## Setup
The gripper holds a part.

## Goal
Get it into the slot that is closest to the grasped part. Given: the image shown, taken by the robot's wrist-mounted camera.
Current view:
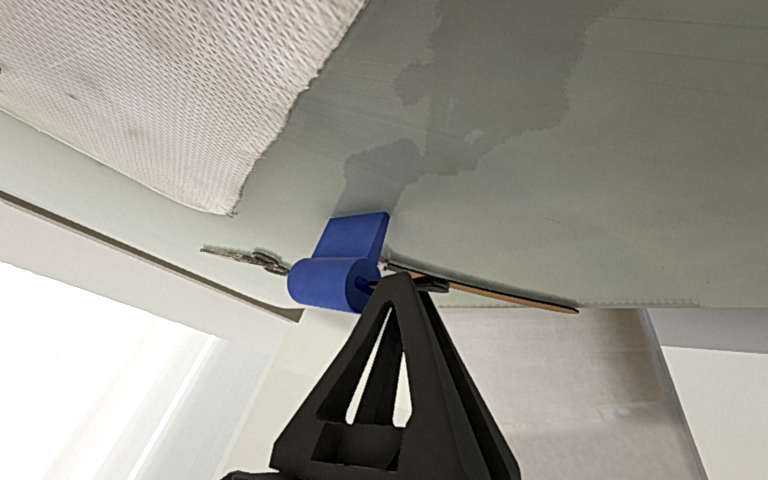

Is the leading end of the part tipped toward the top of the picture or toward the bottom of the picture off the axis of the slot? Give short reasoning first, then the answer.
Leading end at [374, 286]
30 mm back along its center line: [424, 284]
If it were straight, that would be at [424, 290]
The difference has a component of 5.6 px toward the top of the picture
At about 2.23 px/mm, that's 5.6 / 2.23 = 2.5 mm
Its tail end leans asin(2.5 / 30) = 5° that way, so its leading end points toward the bottom of the picture
So: down

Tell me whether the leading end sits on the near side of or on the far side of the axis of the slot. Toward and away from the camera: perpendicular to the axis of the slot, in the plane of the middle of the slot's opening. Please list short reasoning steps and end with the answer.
Leading end at [374, 286], slot at [364, 285]
Gap along the axis ≈ 2.0 mm
Pushed straight in, it lands at [371, 285]
Its miss has a component of 6.3 px to the far side
Scale that way ≈ 1.29 px/mm
Offset = 6.3 / 1.29 = 4.9 mm
So: far side

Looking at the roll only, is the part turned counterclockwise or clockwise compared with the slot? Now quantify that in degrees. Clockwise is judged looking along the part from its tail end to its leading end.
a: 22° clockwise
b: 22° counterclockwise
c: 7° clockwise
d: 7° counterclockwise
d

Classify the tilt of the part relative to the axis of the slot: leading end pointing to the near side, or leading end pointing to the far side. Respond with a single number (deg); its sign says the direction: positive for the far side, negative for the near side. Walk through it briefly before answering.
Leading end at [374, 286]
30 mm back along its center line: [424, 284]
If it were straight, that would be at [424, 290]
The difference has a component of 0.2 px to the far side
At about 1.13 px/mm, that's 0.2 / 1.13 = 0.2 mm
Its tail end leans asin(0.2 / 30) = 0° that way
So: 0
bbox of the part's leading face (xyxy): [366, 280, 381, 291]
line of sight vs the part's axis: 50°
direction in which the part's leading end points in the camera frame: [-0.79, 0.12, 0.60]
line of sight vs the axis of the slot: 48°
